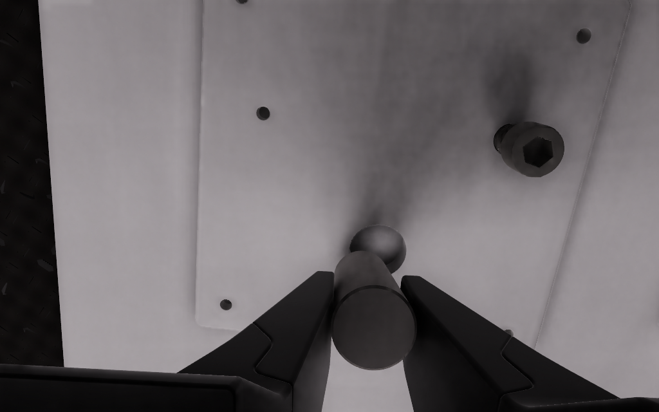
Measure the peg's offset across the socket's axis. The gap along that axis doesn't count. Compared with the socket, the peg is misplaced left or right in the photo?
Left
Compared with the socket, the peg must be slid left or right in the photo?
Right
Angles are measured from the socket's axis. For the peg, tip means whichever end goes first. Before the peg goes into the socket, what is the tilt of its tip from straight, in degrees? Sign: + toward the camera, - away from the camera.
-15°
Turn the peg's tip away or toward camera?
toward
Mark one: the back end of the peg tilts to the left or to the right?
right
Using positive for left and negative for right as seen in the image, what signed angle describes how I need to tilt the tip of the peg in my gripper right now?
-2°
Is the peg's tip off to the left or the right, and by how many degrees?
The left, 2°
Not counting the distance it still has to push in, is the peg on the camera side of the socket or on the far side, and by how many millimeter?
On the far side, 4.6 mm.
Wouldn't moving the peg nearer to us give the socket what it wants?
Yes
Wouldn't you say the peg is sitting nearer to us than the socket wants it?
No
